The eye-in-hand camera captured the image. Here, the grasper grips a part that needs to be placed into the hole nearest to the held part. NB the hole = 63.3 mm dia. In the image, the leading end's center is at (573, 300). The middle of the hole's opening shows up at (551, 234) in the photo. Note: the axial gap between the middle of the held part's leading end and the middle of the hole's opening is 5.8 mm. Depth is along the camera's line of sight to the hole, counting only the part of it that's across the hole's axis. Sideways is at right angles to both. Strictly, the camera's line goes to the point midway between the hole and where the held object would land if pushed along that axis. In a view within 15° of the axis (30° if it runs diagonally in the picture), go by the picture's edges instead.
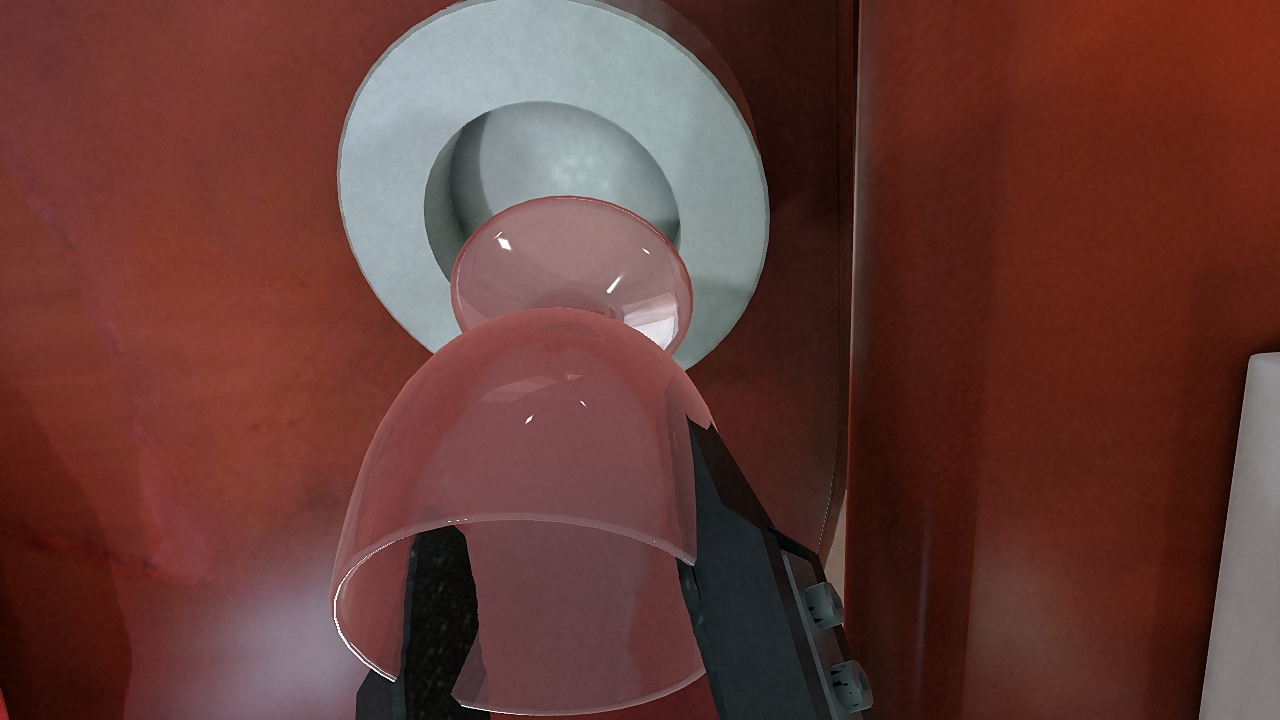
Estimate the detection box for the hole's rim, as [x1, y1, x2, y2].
[424, 101, 680, 341]
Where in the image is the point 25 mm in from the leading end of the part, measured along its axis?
(566, 365)
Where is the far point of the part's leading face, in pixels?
(542, 382)
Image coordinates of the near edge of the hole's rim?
(592, 111)
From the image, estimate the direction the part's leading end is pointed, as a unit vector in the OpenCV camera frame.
[-0.01, -0.65, 0.76]
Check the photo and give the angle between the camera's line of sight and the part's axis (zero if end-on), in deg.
36
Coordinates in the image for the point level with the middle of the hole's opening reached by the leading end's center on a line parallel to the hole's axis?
(576, 289)
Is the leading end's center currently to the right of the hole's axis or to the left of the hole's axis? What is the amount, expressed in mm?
10 mm right
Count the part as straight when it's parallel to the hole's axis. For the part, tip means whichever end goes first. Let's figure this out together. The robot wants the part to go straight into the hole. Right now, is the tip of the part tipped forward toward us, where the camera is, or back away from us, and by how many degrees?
Forward toward us, 3 degrees.
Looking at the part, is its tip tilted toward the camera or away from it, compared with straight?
toward
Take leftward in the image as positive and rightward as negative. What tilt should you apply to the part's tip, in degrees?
-6°
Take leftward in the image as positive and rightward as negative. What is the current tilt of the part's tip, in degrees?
6°
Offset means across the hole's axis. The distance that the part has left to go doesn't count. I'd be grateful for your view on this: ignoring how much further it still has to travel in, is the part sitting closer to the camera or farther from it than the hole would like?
farther
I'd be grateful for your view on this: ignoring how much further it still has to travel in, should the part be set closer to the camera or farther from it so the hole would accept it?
closer
